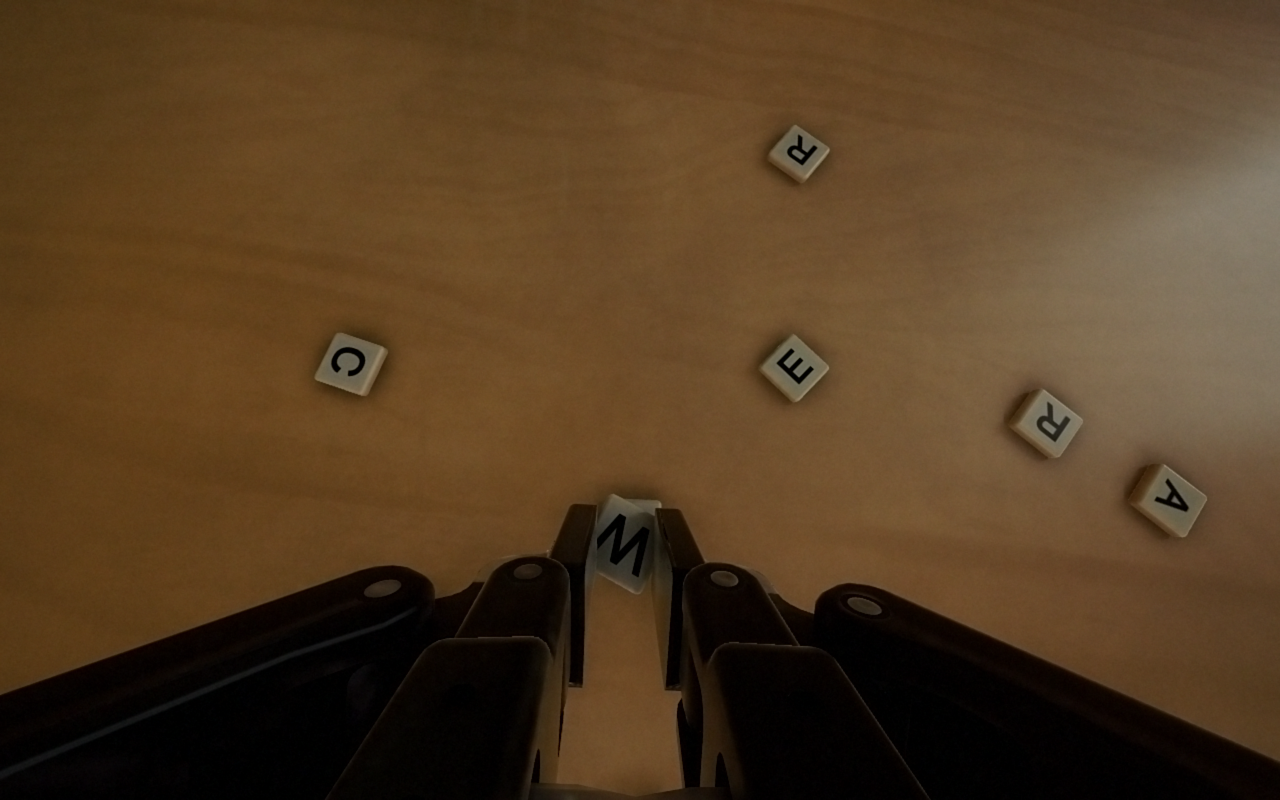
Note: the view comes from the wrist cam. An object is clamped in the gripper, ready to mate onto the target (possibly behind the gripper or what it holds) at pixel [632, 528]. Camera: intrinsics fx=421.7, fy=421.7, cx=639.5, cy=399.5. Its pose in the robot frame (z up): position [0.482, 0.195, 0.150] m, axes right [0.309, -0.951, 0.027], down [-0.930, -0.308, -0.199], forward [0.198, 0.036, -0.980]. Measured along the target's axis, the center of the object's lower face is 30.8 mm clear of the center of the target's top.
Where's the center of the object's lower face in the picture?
(624, 541)
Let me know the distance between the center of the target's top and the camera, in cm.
14.7 cm
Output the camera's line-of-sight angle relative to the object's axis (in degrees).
6°
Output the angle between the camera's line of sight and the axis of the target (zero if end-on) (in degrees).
5°
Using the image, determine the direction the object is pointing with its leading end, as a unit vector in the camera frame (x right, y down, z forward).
[-0.05, 0.21, 0.98]
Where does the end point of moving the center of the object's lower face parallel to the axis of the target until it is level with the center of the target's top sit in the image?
(625, 529)
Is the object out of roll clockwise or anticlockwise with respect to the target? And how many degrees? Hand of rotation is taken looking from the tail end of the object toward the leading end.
Clockwise, 26°
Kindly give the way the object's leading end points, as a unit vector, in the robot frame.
[-0.02, 0.02, -1.00]
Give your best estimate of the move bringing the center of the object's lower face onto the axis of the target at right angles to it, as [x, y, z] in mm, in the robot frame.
[1.1, -2.2, 0.0]
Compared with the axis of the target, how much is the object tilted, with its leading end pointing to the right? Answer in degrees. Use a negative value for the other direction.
-1
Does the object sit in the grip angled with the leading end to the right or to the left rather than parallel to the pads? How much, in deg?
0°
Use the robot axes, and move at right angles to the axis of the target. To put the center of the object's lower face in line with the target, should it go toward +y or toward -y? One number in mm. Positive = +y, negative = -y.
-2.2
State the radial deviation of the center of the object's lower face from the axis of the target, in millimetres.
2.5 mm
